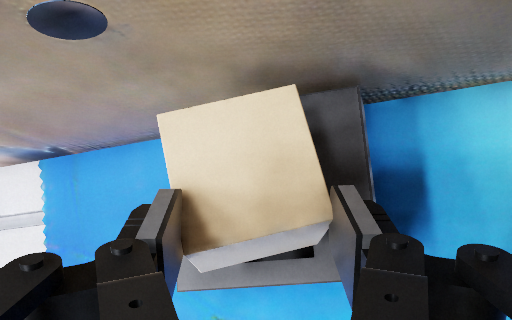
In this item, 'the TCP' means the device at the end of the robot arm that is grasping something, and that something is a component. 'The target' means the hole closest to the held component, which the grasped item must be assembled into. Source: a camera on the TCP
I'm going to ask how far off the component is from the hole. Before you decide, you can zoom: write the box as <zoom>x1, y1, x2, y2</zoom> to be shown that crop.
<zoom>130, 90, 350, 310</zoom>
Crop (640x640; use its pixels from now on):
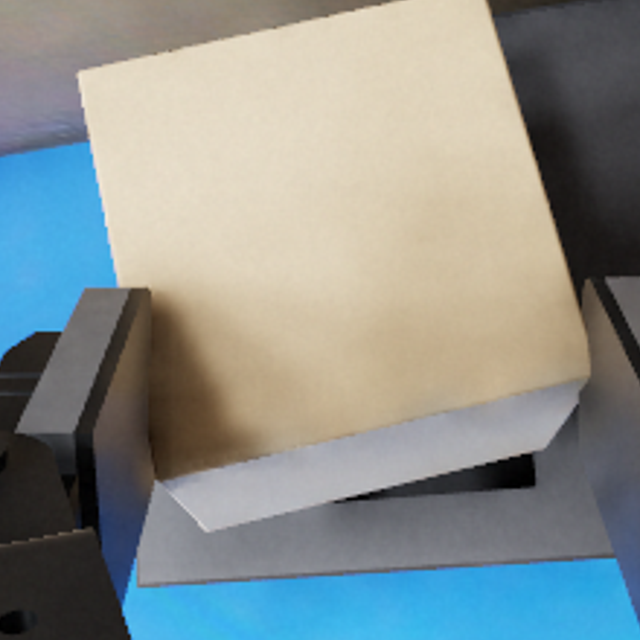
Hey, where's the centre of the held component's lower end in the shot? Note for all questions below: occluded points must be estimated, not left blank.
(337, 324)
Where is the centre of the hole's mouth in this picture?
(355, 330)
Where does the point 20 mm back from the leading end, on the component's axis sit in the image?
(334, 286)
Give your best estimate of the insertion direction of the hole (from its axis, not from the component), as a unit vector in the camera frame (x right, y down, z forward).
[0.27, 0.18, 0.95]
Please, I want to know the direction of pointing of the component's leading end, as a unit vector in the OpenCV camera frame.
[0.00, 0.33, 0.95]
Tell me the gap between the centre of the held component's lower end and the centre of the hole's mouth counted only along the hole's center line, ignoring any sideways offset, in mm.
10.1 mm
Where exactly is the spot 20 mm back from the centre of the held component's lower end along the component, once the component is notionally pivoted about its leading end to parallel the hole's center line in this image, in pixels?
(293, 309)
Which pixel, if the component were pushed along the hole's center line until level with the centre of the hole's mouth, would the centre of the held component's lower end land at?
(357, 330)
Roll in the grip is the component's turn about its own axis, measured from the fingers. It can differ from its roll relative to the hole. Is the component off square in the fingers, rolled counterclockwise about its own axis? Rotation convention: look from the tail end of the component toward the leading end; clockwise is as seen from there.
yes
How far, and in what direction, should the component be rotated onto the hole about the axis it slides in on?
10.5 degrees clockwise
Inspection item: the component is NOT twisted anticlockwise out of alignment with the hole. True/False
False
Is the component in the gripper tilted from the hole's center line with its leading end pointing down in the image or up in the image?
down
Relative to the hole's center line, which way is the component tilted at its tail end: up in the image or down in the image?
up
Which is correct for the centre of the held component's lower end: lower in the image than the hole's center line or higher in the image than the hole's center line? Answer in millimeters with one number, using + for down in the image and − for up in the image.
-0.1
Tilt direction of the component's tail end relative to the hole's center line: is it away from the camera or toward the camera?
toward
